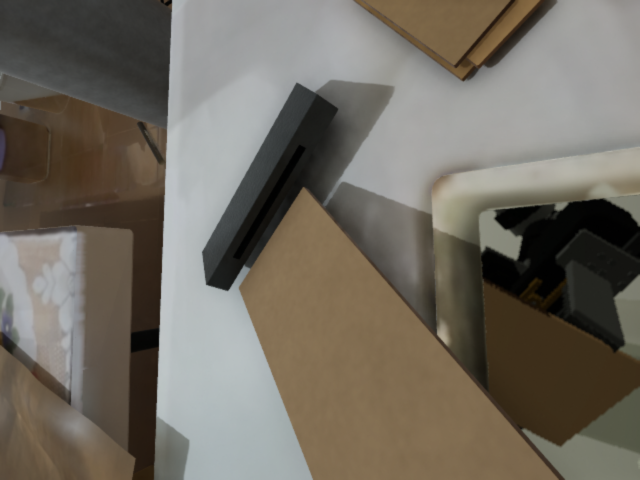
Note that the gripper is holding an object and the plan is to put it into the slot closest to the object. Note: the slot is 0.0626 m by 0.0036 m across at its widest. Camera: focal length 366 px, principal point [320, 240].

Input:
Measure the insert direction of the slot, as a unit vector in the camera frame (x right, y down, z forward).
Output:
[-0.32, -0.50, 0.80]
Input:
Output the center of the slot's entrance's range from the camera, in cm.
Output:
17.2 cm
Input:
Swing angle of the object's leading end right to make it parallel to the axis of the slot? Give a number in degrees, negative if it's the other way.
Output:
+4
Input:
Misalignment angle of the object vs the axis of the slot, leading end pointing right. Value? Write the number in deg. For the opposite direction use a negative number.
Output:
-4
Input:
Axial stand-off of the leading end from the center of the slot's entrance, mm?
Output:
0.7 mm
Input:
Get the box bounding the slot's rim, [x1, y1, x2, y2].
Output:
[232, 144, 306, 259]
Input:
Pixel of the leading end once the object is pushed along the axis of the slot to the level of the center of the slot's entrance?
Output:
[271, 239]
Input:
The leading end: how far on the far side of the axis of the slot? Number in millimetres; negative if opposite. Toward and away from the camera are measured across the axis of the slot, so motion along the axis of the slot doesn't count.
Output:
+18.1
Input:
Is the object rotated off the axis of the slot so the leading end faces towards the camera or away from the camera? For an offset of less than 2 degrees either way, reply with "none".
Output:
Towards
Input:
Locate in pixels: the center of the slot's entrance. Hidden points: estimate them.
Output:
[267, 205]
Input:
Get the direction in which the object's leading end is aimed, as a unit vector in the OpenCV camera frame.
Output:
[-0.41, -0.54, 0.74]
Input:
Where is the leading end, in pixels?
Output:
[271, 240]
